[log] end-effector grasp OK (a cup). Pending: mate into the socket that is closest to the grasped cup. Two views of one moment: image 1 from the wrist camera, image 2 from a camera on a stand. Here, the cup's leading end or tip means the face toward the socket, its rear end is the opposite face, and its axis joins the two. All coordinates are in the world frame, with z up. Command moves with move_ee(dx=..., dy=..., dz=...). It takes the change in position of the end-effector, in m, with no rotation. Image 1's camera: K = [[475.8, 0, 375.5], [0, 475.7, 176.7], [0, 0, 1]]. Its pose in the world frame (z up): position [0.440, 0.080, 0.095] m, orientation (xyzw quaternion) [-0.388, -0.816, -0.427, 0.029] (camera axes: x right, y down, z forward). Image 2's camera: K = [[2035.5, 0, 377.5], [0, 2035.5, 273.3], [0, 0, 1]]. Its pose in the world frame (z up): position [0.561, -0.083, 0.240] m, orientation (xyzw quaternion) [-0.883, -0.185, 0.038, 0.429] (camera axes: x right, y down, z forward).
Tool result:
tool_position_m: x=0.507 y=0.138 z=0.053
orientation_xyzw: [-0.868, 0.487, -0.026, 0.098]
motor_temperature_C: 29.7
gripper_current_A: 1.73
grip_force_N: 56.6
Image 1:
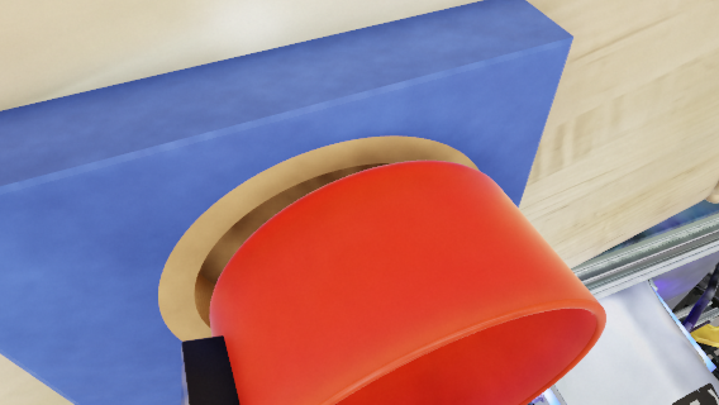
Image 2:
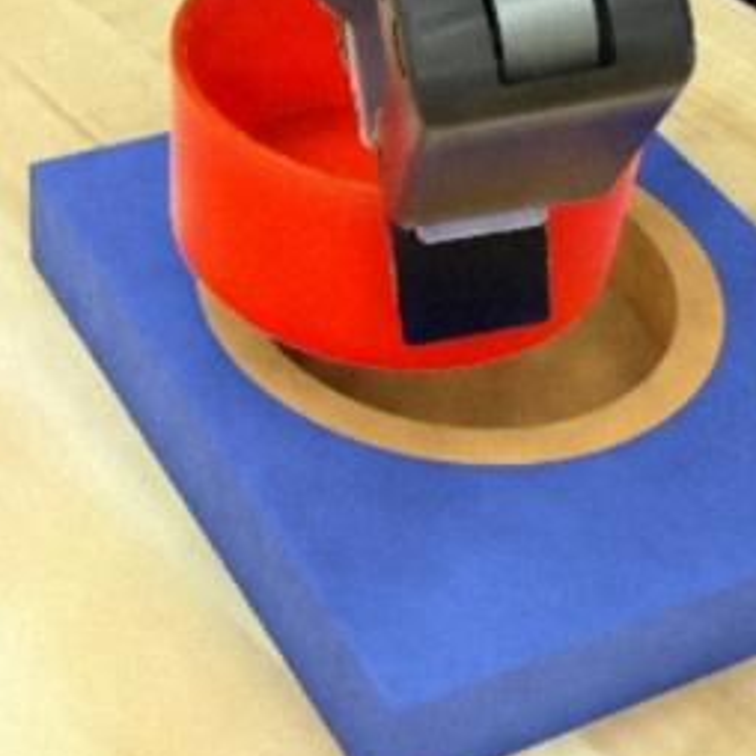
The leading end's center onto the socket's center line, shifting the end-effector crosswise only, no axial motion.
move_ee(dx=0.011, dy=0.007, dz=0.000)

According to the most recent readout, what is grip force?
56.6 N
